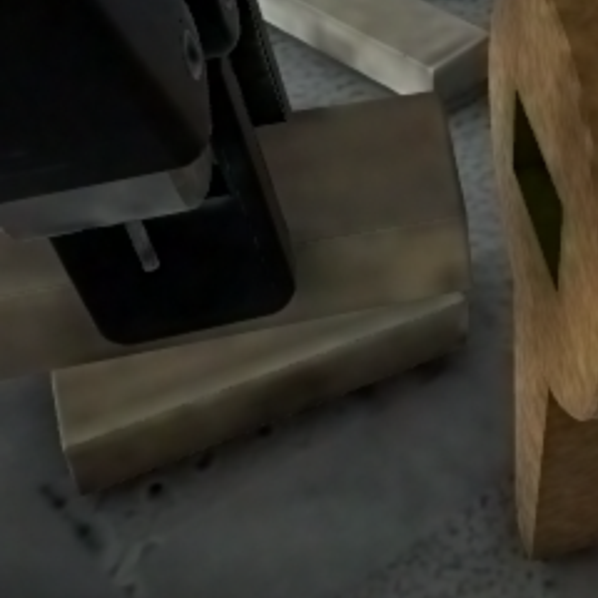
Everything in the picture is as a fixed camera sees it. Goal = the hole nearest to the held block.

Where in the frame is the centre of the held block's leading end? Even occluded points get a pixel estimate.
(457, 185)
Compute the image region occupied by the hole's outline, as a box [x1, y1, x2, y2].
[512, 85, 563, 294]
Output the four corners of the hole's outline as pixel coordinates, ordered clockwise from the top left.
(515, 85), (563, 207), (557, 294), (512, 168)
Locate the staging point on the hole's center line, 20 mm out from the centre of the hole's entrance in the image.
(387, 209)
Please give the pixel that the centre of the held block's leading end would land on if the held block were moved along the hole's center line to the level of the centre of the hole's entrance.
(530, 173)
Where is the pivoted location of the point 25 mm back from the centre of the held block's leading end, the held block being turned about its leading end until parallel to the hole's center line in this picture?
(263, 215)
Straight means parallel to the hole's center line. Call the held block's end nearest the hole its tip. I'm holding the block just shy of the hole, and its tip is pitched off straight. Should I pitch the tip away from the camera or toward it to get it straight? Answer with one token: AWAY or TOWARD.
AWAY
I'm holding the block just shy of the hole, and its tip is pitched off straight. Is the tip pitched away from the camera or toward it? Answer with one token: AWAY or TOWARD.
TOWARD
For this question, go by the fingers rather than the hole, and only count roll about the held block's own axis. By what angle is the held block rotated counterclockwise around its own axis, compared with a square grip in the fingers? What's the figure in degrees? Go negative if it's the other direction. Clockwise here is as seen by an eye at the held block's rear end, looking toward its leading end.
-2
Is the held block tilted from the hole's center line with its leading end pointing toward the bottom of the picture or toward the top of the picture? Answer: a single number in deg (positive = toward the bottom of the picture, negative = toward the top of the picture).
-1
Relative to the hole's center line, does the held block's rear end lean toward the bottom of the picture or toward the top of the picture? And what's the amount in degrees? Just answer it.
down, 1 degree
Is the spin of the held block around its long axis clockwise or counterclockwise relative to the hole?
clockwise
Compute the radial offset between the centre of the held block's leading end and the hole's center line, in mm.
2.7 mm
